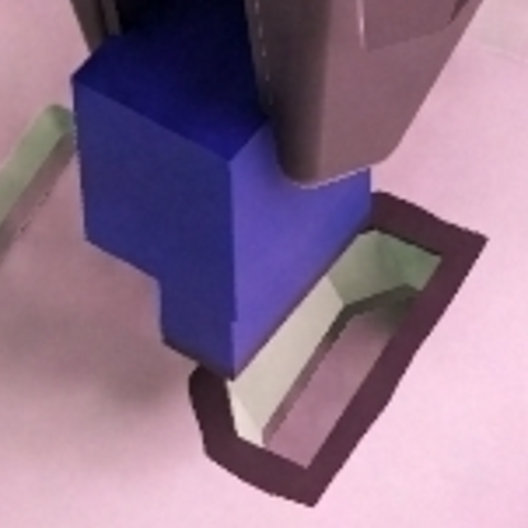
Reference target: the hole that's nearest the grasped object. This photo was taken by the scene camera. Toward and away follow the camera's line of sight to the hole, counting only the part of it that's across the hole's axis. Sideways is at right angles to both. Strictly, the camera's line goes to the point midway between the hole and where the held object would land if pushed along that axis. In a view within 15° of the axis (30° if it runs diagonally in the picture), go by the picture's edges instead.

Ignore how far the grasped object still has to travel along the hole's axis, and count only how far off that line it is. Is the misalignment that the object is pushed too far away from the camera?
Yes

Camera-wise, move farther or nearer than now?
Nearer

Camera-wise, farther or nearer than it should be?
Farther

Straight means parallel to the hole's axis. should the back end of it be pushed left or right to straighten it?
left

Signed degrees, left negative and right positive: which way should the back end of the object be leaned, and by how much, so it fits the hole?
-18°

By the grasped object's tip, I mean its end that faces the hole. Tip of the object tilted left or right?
Left

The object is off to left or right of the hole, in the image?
Left

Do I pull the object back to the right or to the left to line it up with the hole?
right
